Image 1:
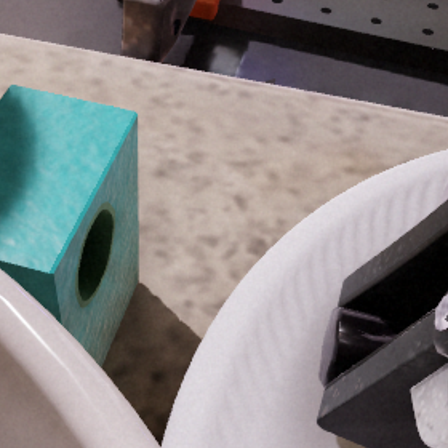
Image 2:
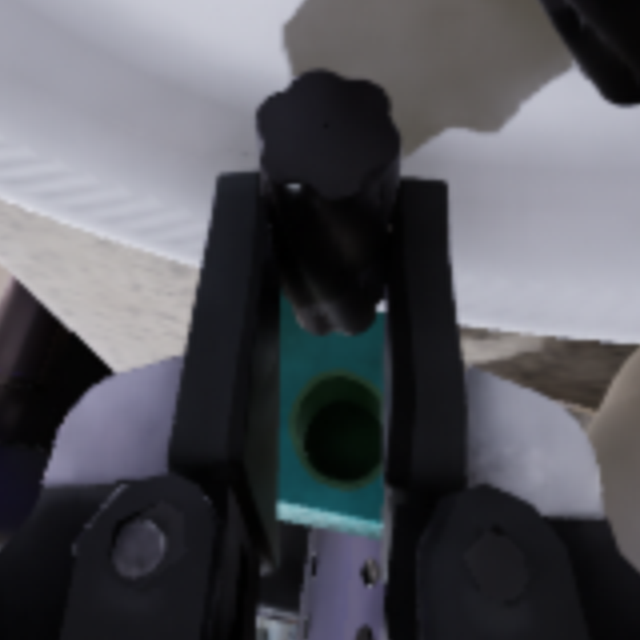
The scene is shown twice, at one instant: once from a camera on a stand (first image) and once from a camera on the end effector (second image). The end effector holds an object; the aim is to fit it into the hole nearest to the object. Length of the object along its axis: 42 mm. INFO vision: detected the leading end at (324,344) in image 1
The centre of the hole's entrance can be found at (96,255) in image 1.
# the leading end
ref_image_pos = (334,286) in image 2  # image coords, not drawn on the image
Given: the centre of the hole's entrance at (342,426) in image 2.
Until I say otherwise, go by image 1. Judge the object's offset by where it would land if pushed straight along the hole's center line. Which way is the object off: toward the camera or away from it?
Away from the camera, 8.2 mm.
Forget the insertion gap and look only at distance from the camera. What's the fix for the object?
Move it toward the camera.
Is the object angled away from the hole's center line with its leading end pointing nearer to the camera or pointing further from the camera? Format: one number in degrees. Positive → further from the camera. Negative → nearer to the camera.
-1
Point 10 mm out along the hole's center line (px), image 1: (150,269)
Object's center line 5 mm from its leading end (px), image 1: (351,352)
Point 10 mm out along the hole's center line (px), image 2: (340,413)
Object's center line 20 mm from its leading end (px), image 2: (327,222)
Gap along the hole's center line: 42.6 mm
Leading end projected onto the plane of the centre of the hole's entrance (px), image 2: (345,369)
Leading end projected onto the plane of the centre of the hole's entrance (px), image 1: (100,286)
